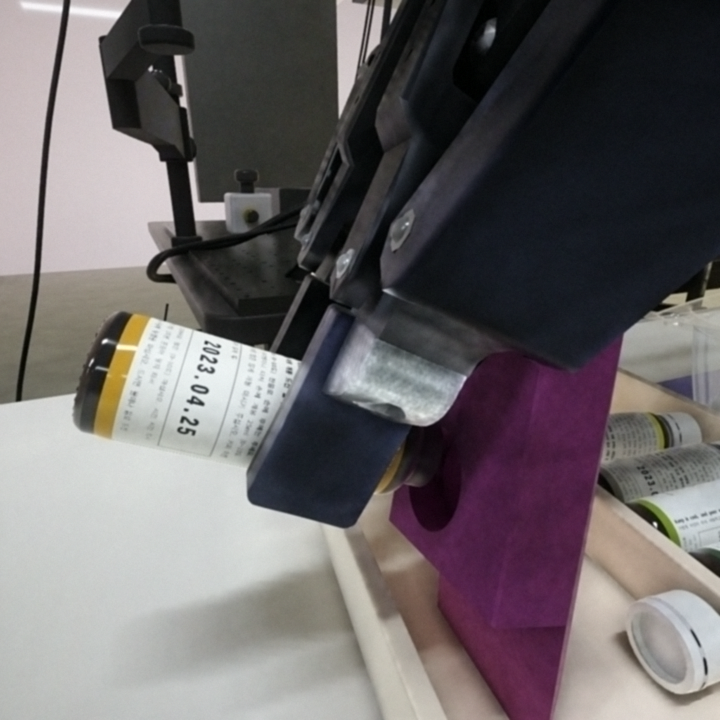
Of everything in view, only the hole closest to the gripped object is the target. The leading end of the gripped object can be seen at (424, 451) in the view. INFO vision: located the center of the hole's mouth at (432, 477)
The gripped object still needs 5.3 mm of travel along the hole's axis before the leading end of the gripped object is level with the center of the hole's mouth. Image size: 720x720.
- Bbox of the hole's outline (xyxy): [408, 425, 461, 531]
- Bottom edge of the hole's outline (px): (429, 531)
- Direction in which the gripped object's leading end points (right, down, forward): [0.90, 0.28, 0.32]
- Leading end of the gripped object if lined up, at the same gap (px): (412, 475)
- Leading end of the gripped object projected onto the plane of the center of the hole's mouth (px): (443, 453)
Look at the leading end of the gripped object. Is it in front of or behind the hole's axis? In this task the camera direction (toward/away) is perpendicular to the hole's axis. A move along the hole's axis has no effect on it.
In front
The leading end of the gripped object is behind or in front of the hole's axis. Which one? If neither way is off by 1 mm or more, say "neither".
In front
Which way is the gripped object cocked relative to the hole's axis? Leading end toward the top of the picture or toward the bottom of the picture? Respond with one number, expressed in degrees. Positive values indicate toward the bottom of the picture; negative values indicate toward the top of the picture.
8
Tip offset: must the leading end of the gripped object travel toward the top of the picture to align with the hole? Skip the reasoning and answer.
No
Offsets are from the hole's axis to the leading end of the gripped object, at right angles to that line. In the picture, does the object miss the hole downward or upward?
It misses upward in the picture.
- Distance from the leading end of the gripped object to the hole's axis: 7 mm
